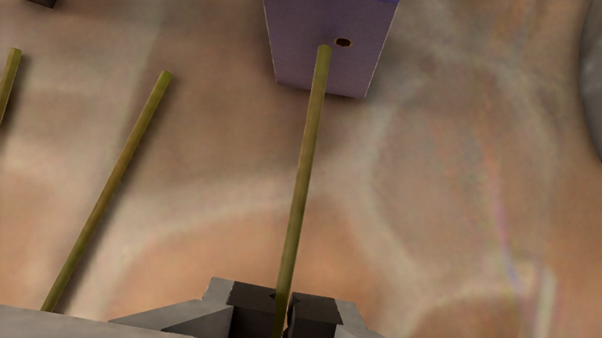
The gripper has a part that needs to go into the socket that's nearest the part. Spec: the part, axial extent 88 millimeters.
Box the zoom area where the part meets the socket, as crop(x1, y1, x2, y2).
crop(250, 20, 380, 150)
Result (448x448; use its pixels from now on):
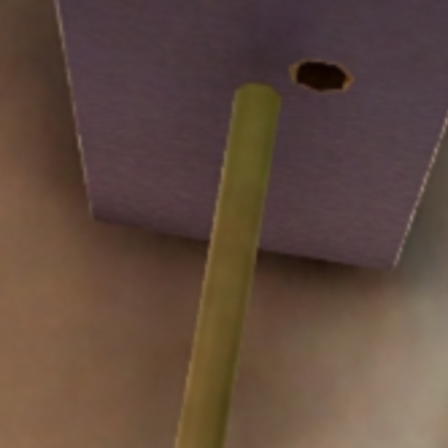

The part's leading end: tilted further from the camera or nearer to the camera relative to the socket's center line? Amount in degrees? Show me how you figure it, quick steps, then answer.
If it were straight, the part would be seen about 62° from end-on
It's seen about 57° from end-on
Its tail end leans 62 - 57 = 5° nearer to the camera, so its leading end points further from the camera
So: Further, 5 degrees

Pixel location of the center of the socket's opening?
(320, 76)

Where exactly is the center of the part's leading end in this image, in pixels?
(258, 95)

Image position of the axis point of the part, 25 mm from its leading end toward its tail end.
(208, 374)

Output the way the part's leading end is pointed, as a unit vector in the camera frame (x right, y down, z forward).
[0.17, -0.94, 0.29]

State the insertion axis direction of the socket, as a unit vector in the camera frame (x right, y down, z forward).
[0.18, -0.96, 0.20]

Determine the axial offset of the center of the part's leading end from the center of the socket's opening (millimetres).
2.9 mm

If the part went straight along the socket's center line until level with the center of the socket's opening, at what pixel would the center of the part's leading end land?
(264, 63)

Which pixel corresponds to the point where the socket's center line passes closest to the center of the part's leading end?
(314, 108)

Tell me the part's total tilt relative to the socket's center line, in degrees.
5 degrees
